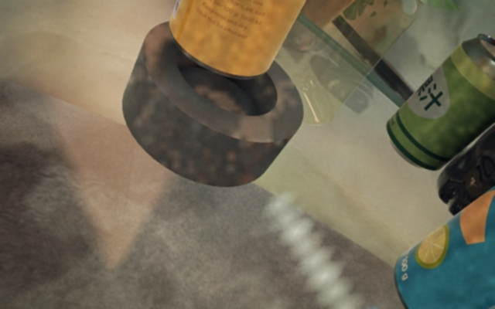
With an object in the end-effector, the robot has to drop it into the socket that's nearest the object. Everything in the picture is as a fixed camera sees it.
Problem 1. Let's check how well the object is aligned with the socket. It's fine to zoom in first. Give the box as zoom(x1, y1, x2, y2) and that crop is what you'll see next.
zoom(110, 0, 340, 230)
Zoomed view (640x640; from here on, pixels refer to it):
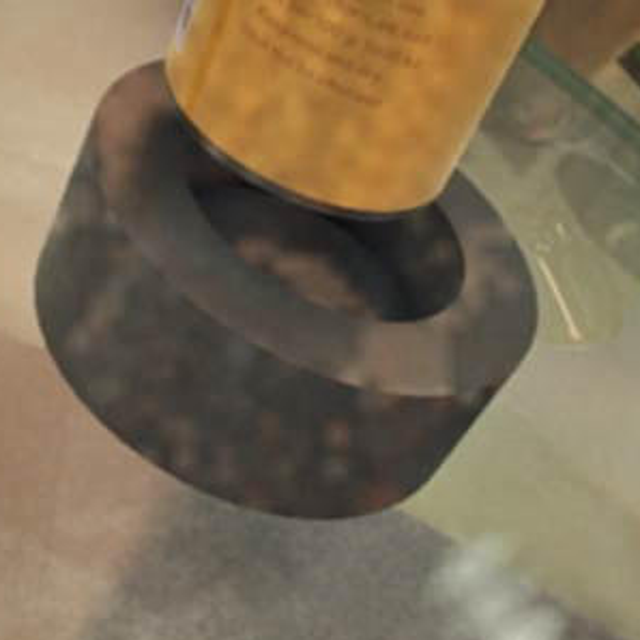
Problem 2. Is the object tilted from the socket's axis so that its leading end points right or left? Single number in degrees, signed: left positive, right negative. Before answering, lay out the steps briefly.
Leading end at (307, 124)
20 mm back along its center line: (341, 47)
If it were straight, that would be at (345, 51)
The difference has a component of 5.3 px left
At about 4.7 px/mm, that's 5.3 / 4.7 = 1.1 mm
Its top leans asin(1.1 / 20) = 3° that way, so its leading end points right
Answer: -3
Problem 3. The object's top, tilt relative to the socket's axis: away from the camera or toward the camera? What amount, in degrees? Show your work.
If it were straight, the object would be seen about 61° from end-on
It's seen about 62° from end-on
Its top leans 62 - 61 = 1° away from the camera, so its leading end points toward the camera
Answer: away, 1 degree
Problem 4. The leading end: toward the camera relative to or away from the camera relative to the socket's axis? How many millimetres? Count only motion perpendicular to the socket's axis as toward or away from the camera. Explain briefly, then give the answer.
Leading end at (307, 124), socket at (330, 209)
Gap along the axis ≈ 12.9 mm
Pushed straight in, it lands at (284, 167)
Its miss has a component of 13.3 px away from the camera
Scale that way ≈ 2.27 px/mm
Offset = 13.3 / 2.27 = 5.9 mm
Answer: away, 5.9 mm
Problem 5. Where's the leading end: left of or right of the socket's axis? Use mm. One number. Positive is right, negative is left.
-13.8
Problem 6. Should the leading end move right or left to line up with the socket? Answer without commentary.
right
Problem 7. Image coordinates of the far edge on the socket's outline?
(364, 142)
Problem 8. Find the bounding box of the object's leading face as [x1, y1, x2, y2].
[161, 35, 442, 222]
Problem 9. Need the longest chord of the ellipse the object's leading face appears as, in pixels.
306 px
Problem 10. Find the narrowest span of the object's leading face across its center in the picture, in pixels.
144 px
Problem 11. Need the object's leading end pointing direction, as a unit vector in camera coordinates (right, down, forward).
[-0.40, 0.67, 0.62]
